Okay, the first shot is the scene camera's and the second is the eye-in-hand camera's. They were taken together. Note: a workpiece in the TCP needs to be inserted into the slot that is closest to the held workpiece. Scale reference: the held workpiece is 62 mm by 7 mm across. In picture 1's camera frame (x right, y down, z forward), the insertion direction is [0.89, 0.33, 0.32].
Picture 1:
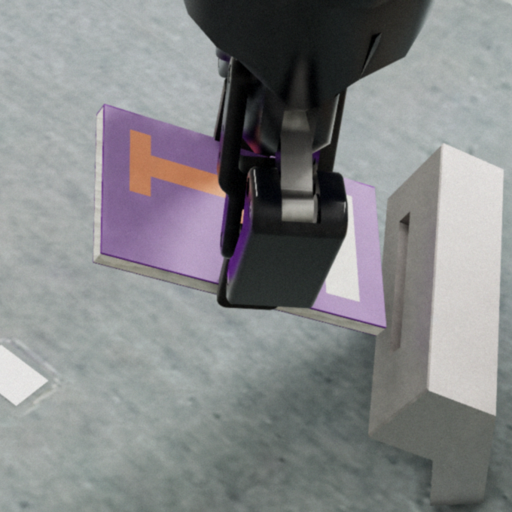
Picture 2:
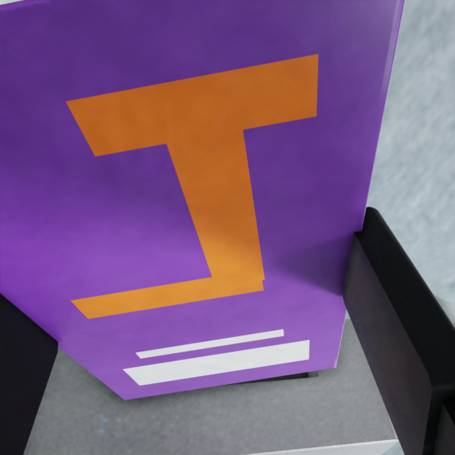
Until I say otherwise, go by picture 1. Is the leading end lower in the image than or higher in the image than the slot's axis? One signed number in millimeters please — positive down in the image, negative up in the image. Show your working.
Leading end at x=375, y=259, slot at x=399, y=282
Gap along the axis ≈ 13.5 mm
Pushed straight in, it lands at x=406, y=272
Its miss has a component of 11.4 px up in the image
Scale that way ≈ 2.68 px/mm
Offset = 11.4 / 2.68 = 4.3 mm
Final answer: -4.3

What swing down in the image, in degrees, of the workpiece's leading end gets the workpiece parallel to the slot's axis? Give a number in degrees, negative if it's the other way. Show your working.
Leading end at x=375, y=259
50 mm back along its center line: x=257, y=226
If it were straight, that would be at x=256, y=211
The difference has a component of 13.2 px down in the image
At about 2.8 px/mm, that's 13.2 / 2.8 = 4.7 mm
Its back end leans asin(4.7 / 50) = 5° that way, so its leading end points up in the image
Final answer: +5

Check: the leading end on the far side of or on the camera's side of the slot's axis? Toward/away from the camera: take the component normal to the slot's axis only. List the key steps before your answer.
Picture 1: leading end at x=375, y=259, slot at x=399, y=282
Picture 2: leading end at x=227, y=372, slot at x=220, y=373
Let g be the gap along the axis, d the offset away from picture 1's camera, and s the offset downward in picture 1
s ≈ -4.3 mm
In picture 1 it looks 11.3 mm out along the axis: 0.92 g + 0.39 d = 11.3
In picture 2 it looks 0.3 mm out along the axis: 0.34 g + 0.77 d + 0.54 s = 0.3
Solving: g = 13.3 mm, d = -2.5 mm
Final answer: Camera's side

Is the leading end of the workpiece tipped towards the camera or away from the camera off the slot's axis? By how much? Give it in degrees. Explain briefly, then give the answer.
Leading end at x=375, y=259
50 mm back along its center line: x=257, y=226
If it were straight, that would be at x=256, y=211
The difference has a component of 5.2 px towards the camera
At about 0.84 px/mm, that's 5.2 / 0.84 = 6.2 mm
Its back end leans asin(6.2 / 50) = 7° that way, so its leading end points away from the camera
Final answer: Away, 7°
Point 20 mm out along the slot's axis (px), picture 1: x=353, y=263
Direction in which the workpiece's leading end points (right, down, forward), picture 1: [0.88, 0.21, 0.43]
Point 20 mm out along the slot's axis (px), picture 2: x=220, y=348
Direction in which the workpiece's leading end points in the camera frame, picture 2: [0.14, 0.57, 0.81]
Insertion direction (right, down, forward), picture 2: [-0.01, 0.62, 0.78]
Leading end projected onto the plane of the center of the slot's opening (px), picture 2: x=227, y=387

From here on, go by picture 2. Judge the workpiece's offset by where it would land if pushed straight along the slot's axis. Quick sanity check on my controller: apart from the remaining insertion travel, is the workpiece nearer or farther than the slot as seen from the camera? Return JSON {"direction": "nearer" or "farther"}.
{"direction": "nearer"}

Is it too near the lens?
Yes
